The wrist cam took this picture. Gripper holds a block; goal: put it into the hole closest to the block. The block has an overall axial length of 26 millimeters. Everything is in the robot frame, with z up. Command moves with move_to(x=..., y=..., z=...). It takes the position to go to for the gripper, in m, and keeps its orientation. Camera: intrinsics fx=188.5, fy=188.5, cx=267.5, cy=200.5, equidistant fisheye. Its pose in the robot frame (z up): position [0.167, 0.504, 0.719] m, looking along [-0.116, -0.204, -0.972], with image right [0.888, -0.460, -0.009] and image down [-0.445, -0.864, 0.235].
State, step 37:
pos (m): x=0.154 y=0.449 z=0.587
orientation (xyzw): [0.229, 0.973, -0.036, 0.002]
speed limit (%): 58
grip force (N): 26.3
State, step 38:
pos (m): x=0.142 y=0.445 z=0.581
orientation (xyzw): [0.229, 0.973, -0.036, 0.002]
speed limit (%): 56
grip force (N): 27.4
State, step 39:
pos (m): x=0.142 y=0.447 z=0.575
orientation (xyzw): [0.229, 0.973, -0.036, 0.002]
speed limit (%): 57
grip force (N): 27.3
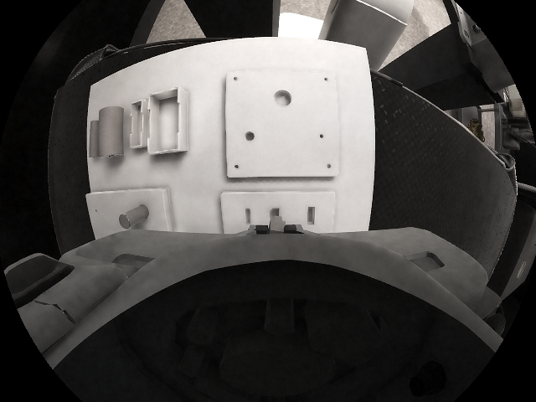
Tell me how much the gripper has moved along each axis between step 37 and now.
x=-0.012 y=-0.002 z=-0.012
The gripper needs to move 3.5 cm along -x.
move_to(x=0.107, y=0.447, z=0.575)
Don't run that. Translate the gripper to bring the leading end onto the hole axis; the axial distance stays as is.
move_to(x=0.141, y=0.445, z=0.575)
